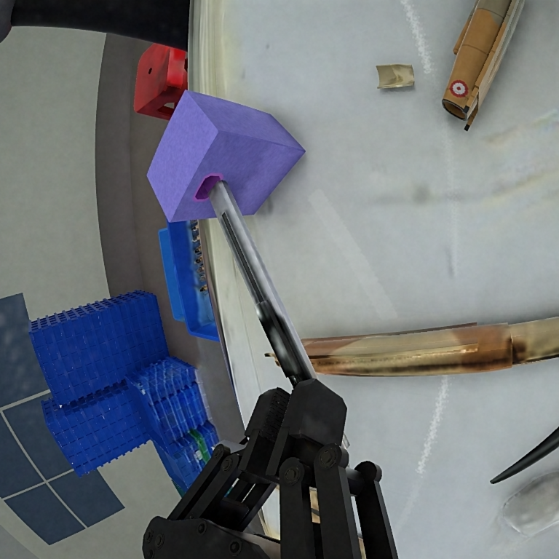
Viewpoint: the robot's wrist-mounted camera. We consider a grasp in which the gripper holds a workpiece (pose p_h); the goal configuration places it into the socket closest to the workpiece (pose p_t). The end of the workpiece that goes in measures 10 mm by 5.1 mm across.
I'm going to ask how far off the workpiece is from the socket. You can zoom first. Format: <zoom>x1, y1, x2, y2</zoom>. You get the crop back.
<zoom>180, 160, 290, 270</zoom>
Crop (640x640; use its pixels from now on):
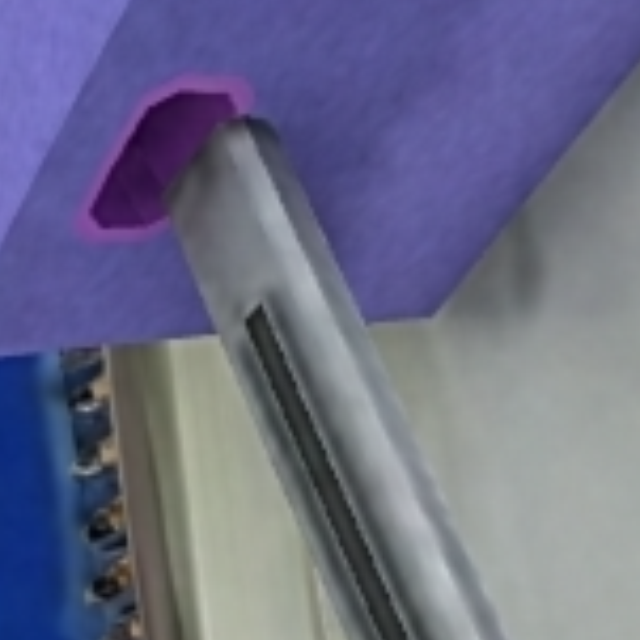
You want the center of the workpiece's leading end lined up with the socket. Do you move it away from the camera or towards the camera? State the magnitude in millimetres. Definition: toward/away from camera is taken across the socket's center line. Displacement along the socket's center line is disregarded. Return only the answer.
3.0 mm towards
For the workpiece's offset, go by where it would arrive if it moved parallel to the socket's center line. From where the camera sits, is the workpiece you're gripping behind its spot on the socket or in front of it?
Behind
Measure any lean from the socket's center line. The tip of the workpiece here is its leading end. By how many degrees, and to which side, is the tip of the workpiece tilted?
8° to the right
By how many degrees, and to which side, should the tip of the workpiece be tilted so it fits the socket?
8° to the left
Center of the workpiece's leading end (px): (217, 164)
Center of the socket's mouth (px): (162, 161)
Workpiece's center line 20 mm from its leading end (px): (319, 398)
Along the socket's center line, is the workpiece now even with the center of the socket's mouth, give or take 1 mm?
Yes
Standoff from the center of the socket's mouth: 0.7 mm
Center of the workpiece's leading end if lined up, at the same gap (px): (166, 168)
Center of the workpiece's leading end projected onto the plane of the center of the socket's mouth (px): (212, 157)
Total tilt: 8°
